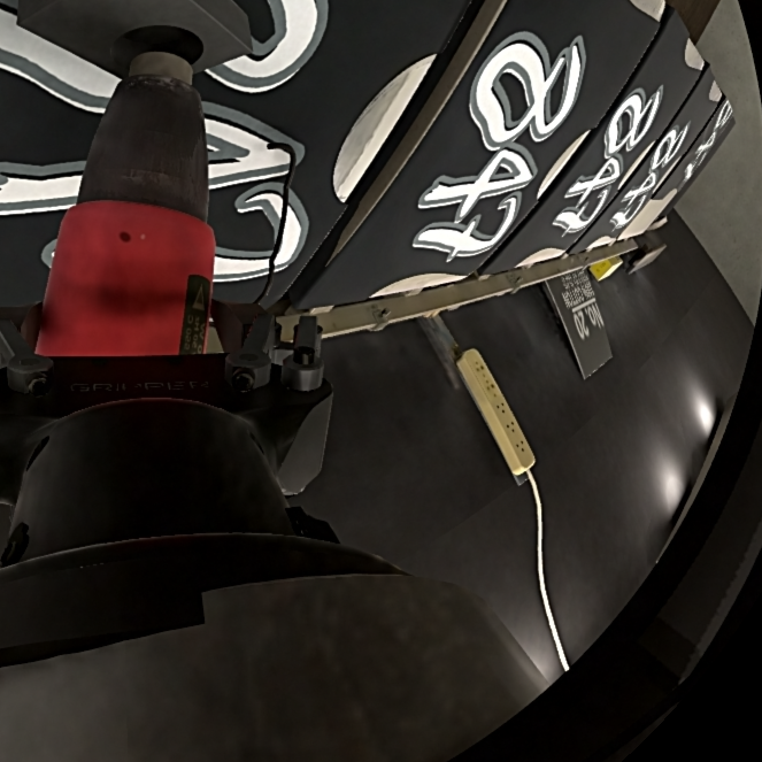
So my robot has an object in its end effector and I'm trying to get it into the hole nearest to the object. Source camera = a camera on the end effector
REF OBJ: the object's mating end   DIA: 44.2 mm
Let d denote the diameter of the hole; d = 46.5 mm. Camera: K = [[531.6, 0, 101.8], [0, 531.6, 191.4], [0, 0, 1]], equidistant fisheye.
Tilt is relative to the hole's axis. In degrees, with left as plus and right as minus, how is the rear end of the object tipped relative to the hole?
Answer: +10°
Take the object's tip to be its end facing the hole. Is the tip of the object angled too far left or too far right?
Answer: Too far right
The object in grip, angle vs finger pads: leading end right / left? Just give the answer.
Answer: right
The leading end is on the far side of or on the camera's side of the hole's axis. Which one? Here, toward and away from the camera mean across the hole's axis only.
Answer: far side
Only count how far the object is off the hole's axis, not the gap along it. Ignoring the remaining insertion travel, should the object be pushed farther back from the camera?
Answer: No.
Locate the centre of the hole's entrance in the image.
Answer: [157, 51]
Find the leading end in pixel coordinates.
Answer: [161, 67]
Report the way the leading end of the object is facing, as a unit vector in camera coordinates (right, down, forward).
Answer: [0.16, -0.95, 0.27]
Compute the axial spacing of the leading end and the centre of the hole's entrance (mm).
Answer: 3.7 mm
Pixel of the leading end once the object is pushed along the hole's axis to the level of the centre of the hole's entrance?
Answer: [161, 61]
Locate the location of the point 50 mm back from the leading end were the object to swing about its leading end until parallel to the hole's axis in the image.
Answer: [166, 159]
